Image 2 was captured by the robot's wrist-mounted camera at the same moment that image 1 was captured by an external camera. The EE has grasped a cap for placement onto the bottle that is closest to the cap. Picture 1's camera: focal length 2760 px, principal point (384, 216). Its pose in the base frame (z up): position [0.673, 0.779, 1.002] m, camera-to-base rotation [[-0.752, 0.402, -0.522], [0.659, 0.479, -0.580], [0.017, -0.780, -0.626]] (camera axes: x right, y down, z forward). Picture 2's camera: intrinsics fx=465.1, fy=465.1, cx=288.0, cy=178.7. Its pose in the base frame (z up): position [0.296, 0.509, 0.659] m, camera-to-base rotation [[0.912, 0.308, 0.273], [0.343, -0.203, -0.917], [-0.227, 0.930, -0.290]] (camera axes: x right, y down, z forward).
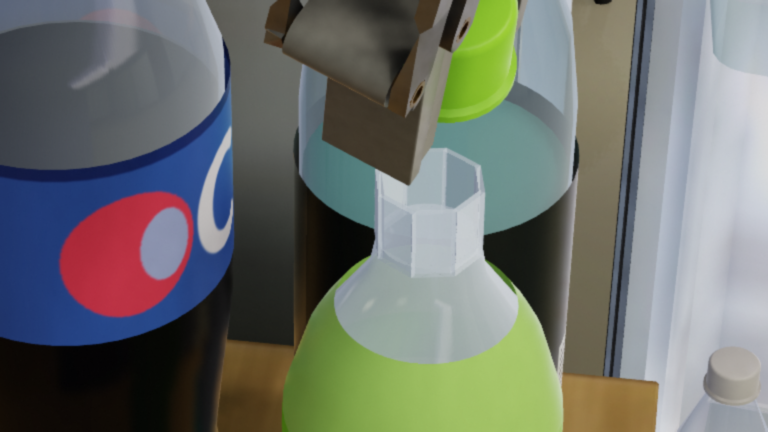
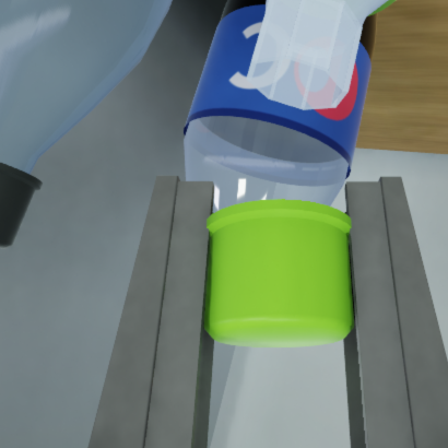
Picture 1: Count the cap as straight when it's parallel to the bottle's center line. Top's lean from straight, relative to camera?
17° toward the camera.

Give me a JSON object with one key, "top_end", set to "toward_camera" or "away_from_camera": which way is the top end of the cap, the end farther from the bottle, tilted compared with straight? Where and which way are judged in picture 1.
{"top_end": "toward_camera"}

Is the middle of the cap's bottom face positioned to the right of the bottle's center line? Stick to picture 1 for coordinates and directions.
Yes

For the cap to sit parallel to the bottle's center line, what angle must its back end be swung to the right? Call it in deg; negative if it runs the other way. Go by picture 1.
-3

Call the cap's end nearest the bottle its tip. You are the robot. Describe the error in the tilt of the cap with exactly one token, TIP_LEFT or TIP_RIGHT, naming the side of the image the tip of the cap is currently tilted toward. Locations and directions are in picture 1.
TIP_LEFT

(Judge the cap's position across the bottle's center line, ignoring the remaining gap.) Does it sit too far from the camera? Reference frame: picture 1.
No.
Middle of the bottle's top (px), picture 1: (430, 180)
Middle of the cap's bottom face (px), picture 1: (443, 64)
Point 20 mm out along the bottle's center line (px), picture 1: (432, 112)
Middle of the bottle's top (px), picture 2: (295, 85)
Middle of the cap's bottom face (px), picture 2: (279, 230)
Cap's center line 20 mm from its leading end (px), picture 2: (279, 323)
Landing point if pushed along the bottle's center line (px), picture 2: (315, 80)
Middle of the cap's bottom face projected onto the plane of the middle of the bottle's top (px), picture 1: (438, 197)
